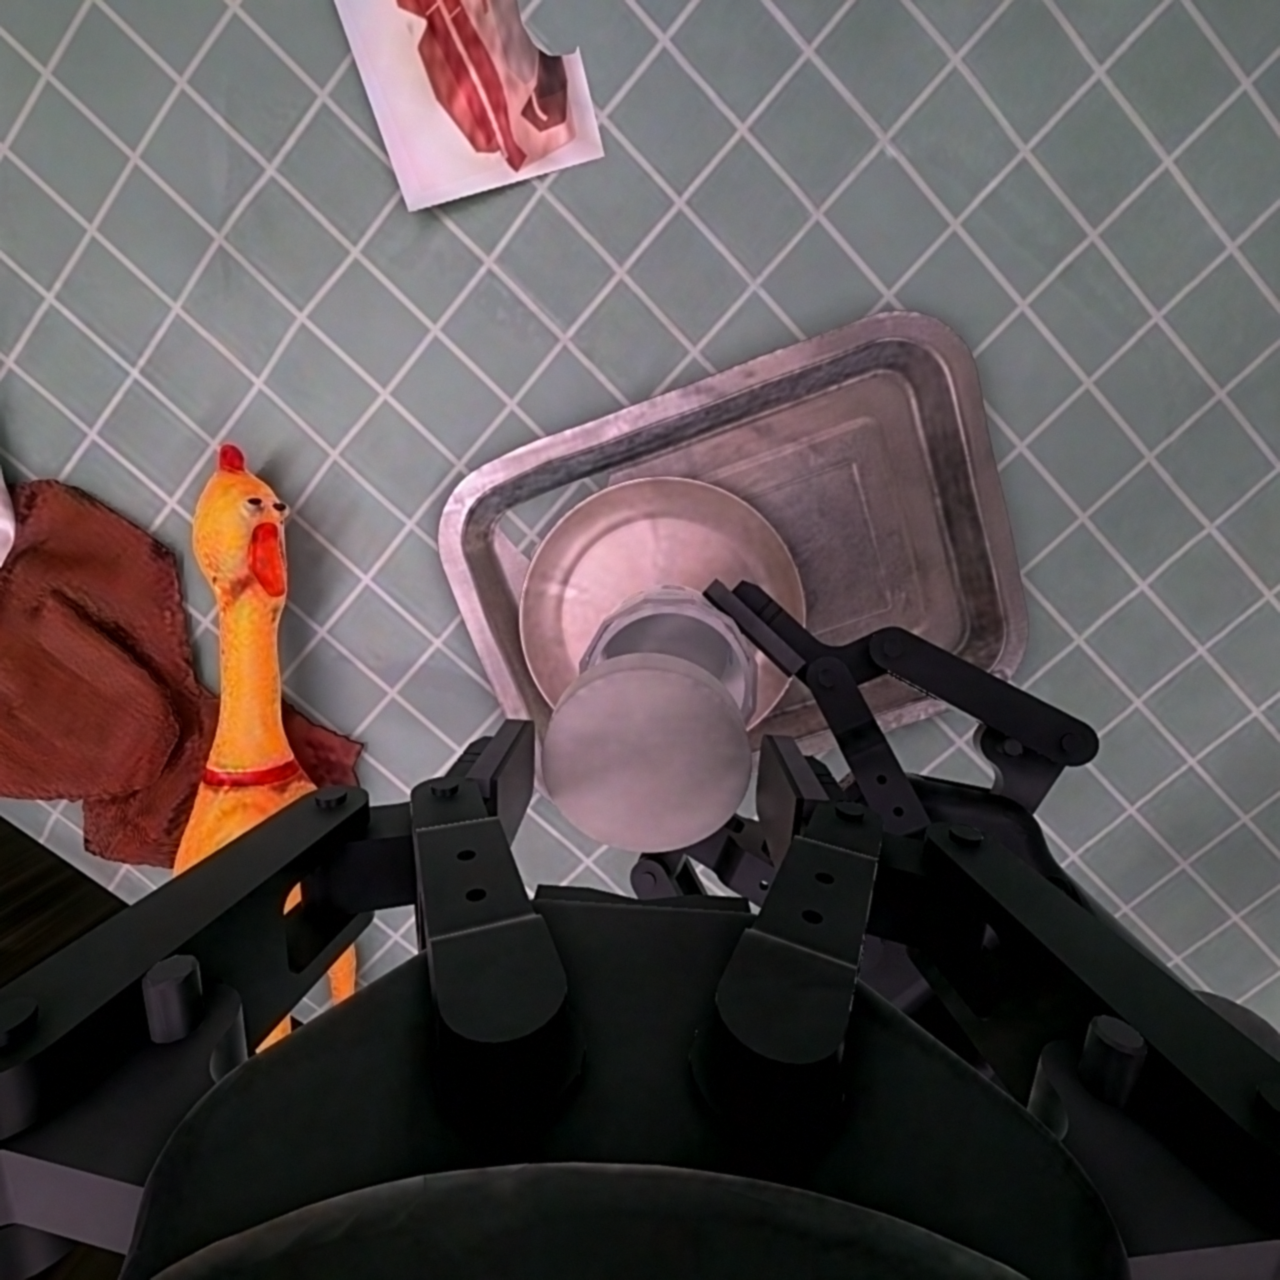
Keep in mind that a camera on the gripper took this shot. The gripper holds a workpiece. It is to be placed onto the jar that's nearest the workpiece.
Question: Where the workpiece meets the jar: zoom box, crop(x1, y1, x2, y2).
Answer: crop(480, 530, 870, 920)
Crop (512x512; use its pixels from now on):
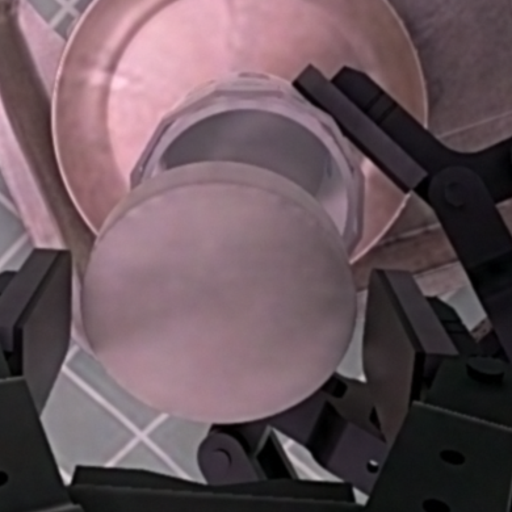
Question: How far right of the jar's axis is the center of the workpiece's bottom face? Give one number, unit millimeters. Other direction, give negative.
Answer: -4
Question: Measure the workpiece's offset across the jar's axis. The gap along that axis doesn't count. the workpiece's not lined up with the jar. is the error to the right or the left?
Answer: to the left
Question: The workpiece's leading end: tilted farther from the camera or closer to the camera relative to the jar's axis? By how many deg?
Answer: closer, 8°
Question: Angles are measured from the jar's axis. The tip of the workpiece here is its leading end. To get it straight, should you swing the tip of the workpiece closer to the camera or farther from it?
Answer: farther
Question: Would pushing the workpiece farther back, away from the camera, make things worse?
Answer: Yes
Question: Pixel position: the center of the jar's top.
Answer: (247, 207)
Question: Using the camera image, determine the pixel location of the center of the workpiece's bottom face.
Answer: (227, 286)
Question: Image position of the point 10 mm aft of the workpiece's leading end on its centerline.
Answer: (226, 313)
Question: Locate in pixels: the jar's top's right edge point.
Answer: (357, 205)
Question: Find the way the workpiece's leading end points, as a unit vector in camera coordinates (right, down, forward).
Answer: [0.04, -0.35, 0.94]
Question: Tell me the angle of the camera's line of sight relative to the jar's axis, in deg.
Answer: 17°
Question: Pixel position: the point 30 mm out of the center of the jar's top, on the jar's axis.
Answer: (250, 259)
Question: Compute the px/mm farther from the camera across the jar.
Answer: 4.6
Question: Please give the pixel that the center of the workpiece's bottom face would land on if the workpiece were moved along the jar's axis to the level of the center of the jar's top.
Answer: (227, 273)
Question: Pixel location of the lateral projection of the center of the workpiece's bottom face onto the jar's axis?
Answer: (247, 217)
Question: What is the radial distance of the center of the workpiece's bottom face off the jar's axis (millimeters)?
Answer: 15 mm
